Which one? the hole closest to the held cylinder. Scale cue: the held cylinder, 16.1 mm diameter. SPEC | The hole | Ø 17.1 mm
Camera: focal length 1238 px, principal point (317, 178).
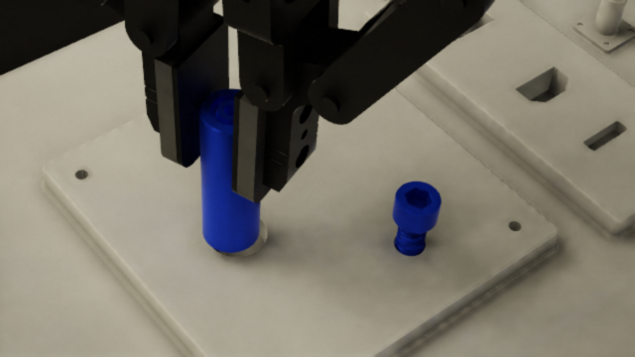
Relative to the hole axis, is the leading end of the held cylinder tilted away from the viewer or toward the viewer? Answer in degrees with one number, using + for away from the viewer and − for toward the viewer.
1
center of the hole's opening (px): (236, 232)
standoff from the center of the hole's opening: 4 mm
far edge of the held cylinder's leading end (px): (231, 208)
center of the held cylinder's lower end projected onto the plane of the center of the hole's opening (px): (230, 239)
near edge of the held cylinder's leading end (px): (230, 253)
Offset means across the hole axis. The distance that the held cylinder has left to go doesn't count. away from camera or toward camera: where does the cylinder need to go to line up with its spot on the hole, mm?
away from camera, 2 mm
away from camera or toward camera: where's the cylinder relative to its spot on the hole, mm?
toward camera, 2 mm
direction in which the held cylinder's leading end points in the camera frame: [-0.05, 0.65, 0.76]
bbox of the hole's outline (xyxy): [206, 209, 266, 256]
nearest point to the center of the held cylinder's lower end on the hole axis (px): (237, 224)
